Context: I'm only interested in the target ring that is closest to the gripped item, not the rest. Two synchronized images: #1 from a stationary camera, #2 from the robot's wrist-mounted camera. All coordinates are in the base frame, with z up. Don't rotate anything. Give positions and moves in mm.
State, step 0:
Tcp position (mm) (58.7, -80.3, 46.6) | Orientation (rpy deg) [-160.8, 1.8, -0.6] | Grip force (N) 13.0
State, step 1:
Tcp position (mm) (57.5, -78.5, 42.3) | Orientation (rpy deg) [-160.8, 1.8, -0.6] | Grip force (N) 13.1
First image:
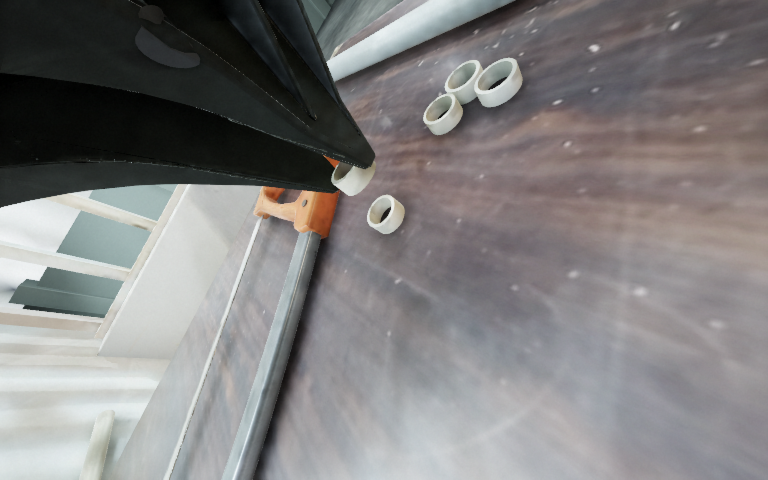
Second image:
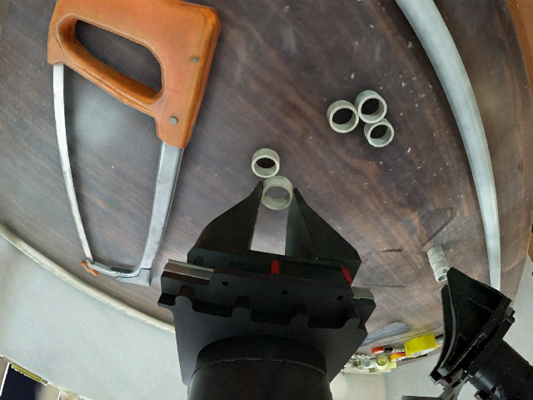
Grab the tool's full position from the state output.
(57.5, -78.5, 42.3)
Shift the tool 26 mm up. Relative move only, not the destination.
(0.0, 0.0, 26.0)
